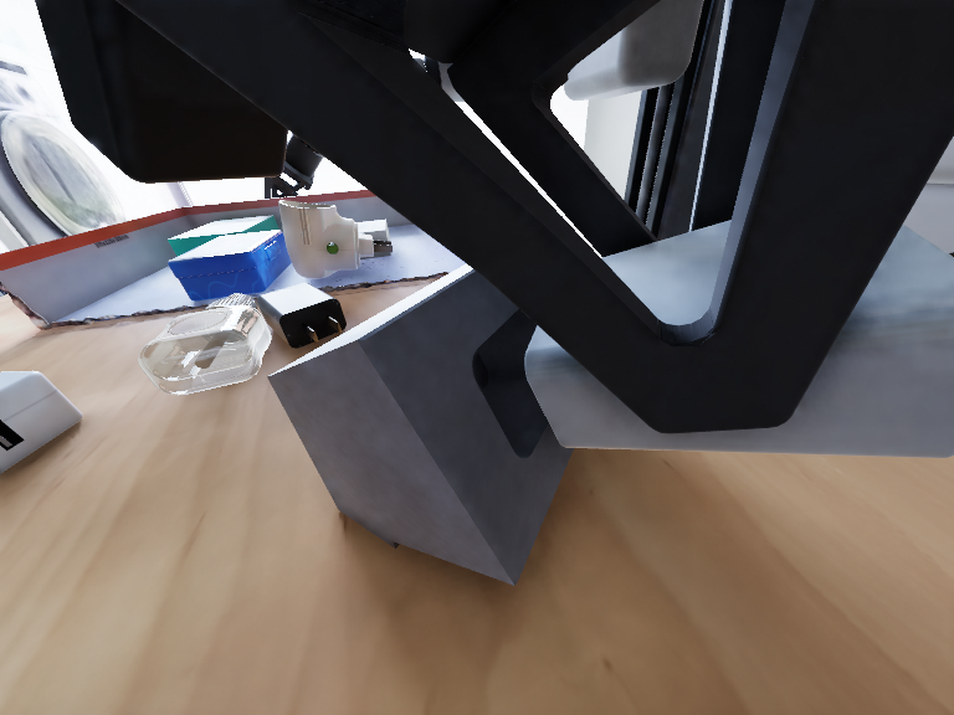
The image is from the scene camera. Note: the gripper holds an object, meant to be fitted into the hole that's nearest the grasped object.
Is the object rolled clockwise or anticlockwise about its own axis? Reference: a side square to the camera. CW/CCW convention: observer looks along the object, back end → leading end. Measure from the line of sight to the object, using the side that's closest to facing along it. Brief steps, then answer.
Across its leading end, its midline runs from (543, 304) to (578, 389)
Square to the camera, that would run from (554, 296) to (570, 404)
So it's rolled about 36° anticlockwise
So: Anticlockwise
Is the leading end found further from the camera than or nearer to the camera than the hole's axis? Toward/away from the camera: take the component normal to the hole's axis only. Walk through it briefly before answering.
Leading end at (562, 350), hole at (536, 362)
Gap along the axis ≈ 5.5 mm
Pushed straight in, it lands at (541, 354)
Its miss has a component of 6.4 px further from the camera
Scale that way ≈ 2.2 px/mm
Offset = 6.4 / 2.2 = 2.9 mm
So: Further
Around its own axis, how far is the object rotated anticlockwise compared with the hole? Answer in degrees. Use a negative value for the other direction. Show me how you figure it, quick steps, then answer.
Across its leading end, its midline runs from (543, 304) to (578, 389)
Matched to the hole, that would run from (545, 300) to (576, 395)
So it's rolled about 10° anticlockwise
So: 10
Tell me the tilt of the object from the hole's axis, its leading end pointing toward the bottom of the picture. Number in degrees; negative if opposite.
-3
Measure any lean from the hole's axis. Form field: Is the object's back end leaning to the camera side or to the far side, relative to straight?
The back end leans 7° to the far side.
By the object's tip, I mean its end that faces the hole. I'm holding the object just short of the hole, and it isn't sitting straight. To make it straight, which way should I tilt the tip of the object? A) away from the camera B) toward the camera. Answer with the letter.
A
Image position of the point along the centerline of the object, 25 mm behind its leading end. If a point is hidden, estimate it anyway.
(694, 330)
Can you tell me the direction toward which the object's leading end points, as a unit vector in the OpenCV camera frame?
[-0.82, 0.13, 0.56]
